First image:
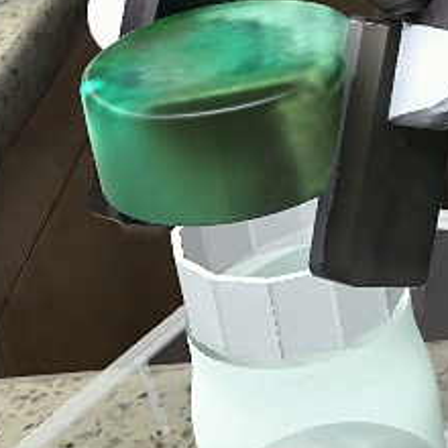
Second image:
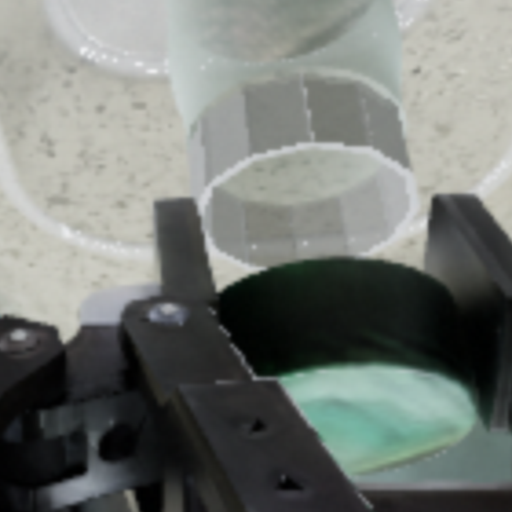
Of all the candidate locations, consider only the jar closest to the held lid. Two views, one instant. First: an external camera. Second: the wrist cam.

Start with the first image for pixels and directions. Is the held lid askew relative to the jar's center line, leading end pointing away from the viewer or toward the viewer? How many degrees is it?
0 degrees

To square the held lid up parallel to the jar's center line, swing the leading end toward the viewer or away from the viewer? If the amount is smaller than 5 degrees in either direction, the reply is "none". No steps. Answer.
none

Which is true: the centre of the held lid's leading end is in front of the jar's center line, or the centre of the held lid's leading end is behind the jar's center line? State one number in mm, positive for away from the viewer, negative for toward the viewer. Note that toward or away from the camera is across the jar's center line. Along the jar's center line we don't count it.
-7

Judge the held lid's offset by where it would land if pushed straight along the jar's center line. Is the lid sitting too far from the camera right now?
No
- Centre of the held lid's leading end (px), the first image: (239, 157)
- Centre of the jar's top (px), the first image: (282, 222)
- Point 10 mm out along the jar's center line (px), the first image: (272, 167)
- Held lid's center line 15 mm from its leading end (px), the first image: (221, 65)
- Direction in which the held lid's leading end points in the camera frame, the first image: [0.13, 0.90, 0.42]
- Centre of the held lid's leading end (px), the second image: (322, 327)
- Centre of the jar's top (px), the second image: (305, 213)
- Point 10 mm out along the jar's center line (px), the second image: (312, 265)
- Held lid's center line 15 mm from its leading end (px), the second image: (335, 414)
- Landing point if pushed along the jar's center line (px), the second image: (310, 242)
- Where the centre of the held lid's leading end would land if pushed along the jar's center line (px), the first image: (257, 249)

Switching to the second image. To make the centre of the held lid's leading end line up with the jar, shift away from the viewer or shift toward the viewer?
Toward

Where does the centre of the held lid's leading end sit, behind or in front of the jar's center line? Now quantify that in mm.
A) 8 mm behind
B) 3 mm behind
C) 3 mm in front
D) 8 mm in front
A
